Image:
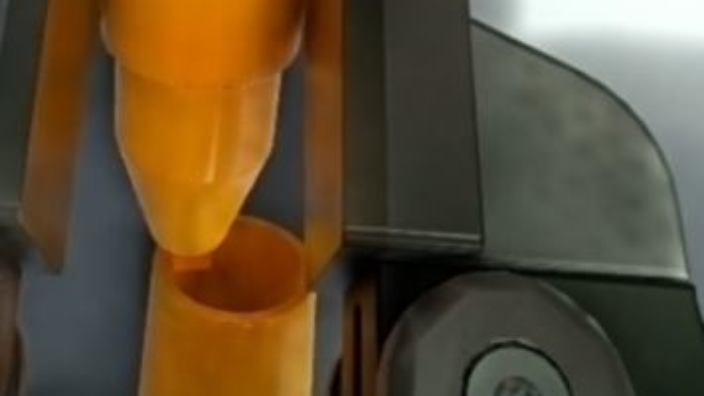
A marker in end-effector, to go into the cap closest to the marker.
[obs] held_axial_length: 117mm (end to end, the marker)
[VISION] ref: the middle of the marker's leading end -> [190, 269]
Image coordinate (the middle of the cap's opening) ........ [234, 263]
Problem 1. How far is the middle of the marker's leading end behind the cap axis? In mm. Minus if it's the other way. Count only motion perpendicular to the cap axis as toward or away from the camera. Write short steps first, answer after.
Leading end at [190, 269], cap at [234, 263]
Gap along the axis ≈ 1.6 mm
Pushed straight in, it lands at [189, 283]
Its miss has a component of 24.1 px toward the viewer
Scale that way ≈ 6.96 px/mm
Offset = 24.1 / 6.96 = 3.5 mm
So: -3.5
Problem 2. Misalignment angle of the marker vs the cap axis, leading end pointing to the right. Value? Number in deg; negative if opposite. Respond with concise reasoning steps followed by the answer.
Leading end at [190, 269]
20 mm back along its center line: [201, 91]
If it were straight, that would be at [201, 80]
The difference has a component of 1.3 px to the right
At about 11.38 px/mm, that's 1.3 / 11.38 = 0.1 mm
Its back end leans asin(0.1 / 20) = 0° that way
So: 0
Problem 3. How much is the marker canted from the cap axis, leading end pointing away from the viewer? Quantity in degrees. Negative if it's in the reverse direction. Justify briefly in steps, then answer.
If it were straight, the marker would be seen about 51° from end-on
It's seen about 46° from end-on
Its back end leans 51 - 46 = 5° toward the viewer, so its leading end points away from the viewer
So: 5
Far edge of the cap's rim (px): [236, 219]
